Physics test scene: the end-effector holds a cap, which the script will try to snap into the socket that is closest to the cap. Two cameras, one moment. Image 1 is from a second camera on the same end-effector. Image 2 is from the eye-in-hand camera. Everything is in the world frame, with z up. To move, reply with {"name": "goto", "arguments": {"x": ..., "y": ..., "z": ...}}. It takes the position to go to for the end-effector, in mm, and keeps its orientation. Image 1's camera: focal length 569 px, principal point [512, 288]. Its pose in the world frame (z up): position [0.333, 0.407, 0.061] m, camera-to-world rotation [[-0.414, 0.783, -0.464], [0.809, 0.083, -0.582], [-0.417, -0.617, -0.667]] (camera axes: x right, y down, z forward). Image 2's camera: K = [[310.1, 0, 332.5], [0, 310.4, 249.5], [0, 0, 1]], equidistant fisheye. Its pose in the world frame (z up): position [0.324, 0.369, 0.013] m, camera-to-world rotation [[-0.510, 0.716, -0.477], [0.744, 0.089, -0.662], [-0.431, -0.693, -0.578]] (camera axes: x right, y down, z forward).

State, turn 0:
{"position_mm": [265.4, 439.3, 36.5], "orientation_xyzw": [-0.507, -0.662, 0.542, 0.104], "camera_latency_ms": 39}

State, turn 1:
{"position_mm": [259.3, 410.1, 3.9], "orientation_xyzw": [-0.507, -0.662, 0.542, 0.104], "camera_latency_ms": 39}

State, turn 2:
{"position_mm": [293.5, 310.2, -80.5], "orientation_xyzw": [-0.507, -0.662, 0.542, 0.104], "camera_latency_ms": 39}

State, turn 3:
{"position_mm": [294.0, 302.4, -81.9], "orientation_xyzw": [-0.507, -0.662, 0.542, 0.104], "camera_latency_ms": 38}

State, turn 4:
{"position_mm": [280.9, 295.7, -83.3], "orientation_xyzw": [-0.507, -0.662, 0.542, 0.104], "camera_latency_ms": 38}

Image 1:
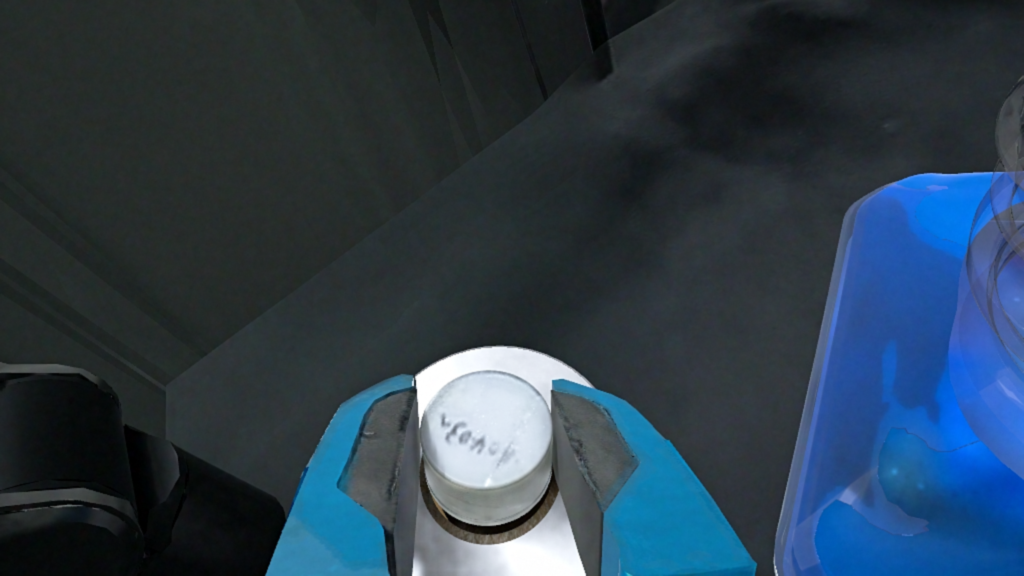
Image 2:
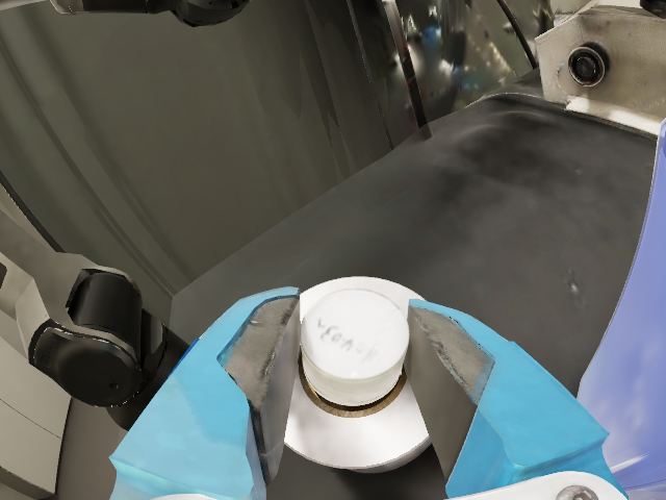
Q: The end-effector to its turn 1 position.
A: {"name": "goto", "arguments": {"x": 259.3, "y": 410.1, "z": 3.9}}
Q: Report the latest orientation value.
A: [-0.507, -0.662, 0.542, 0.104]
